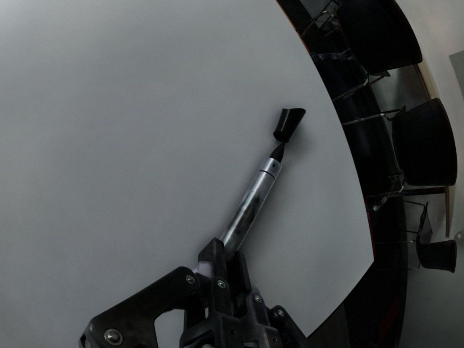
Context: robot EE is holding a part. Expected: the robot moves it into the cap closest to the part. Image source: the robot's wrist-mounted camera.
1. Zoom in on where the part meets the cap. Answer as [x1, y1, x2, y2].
[240, 100, 340, 200]
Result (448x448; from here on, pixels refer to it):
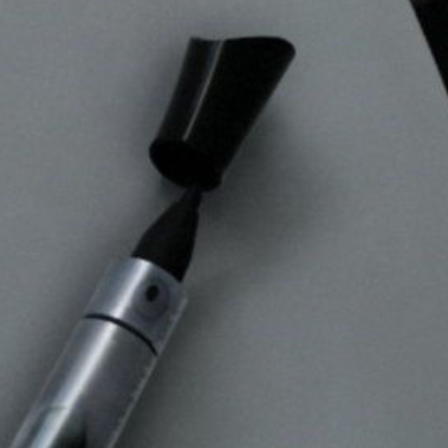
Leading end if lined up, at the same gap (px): (179, 175)
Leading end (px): (198, 184)
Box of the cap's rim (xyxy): [153, 141, 216, 188]
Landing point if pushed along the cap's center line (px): (203, 174)
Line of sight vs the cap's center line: 57°
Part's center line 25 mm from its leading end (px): (145, 288)
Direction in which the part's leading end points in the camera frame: [0.49, -0.82, 0.31]

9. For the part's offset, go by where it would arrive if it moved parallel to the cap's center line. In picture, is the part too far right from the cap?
Yes

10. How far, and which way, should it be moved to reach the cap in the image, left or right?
4 mm left
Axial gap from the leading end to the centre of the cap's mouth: 3 mm
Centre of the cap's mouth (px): (185, 165)
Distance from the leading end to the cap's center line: 4 mm
